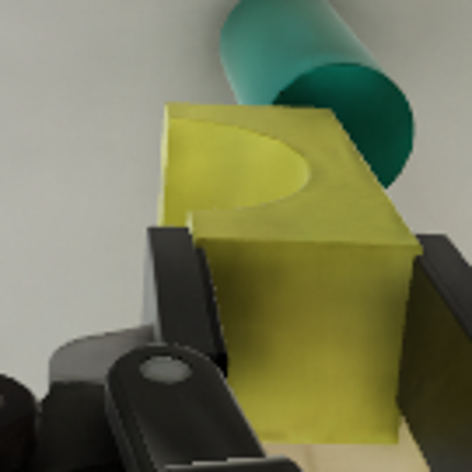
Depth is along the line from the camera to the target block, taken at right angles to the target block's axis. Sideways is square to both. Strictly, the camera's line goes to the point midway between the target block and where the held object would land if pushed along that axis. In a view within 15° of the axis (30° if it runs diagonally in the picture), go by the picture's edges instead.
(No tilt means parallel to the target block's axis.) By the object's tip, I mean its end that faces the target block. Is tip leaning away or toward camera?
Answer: away
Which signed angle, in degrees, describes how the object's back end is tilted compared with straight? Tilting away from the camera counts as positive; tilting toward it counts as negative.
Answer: -3°
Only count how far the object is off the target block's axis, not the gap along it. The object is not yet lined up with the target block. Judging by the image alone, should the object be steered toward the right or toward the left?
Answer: Toward the right
